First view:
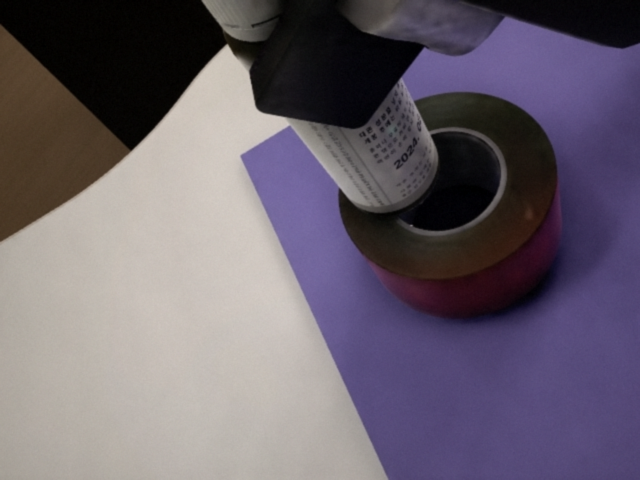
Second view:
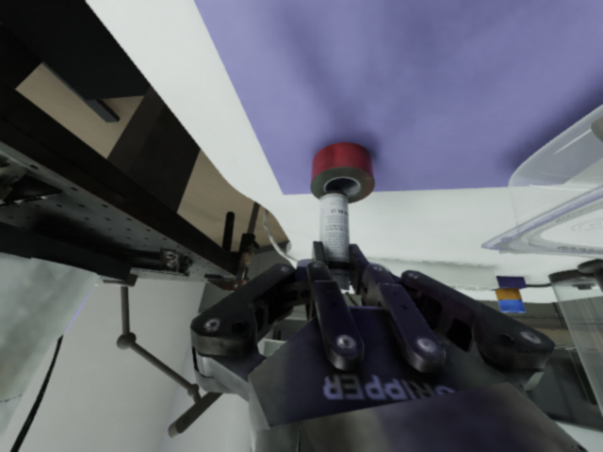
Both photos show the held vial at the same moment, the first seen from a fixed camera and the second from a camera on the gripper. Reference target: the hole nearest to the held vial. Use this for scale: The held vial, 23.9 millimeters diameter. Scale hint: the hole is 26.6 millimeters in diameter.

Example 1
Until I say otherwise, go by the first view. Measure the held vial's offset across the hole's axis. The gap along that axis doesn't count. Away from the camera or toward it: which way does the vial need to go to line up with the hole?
toward
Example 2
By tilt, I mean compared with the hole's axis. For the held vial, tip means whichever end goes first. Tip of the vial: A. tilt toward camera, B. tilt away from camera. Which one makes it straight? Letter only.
A
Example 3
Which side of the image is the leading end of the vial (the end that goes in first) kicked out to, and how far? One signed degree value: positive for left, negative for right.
-3°
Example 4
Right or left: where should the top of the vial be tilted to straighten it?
right
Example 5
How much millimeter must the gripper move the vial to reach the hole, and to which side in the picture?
10 mm to the right
